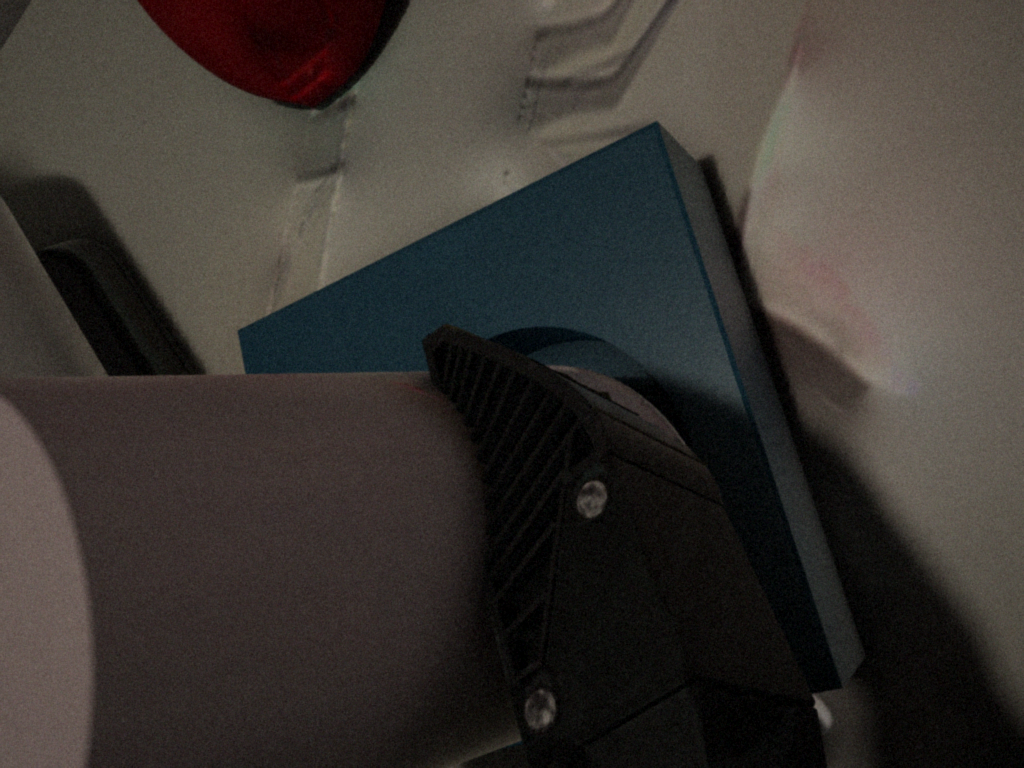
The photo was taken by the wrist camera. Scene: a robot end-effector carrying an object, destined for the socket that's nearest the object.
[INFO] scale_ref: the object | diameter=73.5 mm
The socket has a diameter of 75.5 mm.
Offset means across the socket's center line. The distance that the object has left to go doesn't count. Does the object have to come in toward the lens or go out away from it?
out

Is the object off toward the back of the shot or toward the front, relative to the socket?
Toward the front

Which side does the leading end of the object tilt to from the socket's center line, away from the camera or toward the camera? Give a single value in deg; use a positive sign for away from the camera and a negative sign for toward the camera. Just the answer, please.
-5.2

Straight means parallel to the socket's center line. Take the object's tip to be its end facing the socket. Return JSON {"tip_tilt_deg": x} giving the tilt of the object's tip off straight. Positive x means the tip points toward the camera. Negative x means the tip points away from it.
{"tip_tilt_deg": 5.2}

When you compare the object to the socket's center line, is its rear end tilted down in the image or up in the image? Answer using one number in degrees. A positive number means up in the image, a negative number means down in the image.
-1.2

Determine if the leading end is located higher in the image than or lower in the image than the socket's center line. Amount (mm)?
9.4 mm lower

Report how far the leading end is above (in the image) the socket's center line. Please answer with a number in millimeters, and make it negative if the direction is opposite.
-9.4
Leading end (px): (553, 536)
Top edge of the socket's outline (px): (518, 327)
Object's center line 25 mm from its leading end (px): (485, 548)
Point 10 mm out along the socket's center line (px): (513, 495)
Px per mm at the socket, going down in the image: 4.5
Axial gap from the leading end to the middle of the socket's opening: 3.9 mm
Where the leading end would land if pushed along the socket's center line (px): (561, 534)
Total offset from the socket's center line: 10.8 mm
